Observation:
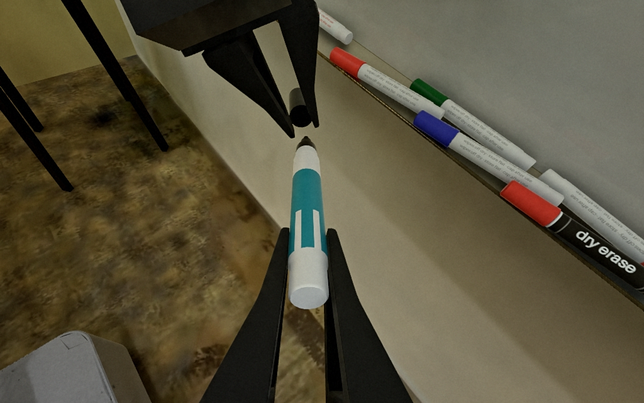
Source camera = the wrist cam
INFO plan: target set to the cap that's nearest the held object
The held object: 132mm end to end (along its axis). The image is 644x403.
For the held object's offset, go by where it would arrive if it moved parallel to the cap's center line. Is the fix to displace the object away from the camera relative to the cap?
No
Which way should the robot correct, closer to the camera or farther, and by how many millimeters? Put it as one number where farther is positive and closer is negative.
-5.7 mm
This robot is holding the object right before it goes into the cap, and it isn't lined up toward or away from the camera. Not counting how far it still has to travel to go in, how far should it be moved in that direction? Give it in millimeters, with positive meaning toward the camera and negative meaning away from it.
+5.7 mm
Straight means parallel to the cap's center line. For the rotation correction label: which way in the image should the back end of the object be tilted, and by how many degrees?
Right, 3.7°
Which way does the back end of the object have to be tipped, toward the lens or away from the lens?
Away from the lens
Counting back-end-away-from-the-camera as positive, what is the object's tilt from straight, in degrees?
-4.1 degrees
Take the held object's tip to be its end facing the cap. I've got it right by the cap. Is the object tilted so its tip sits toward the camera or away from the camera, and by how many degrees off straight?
Tip away from the camera, 4.1°
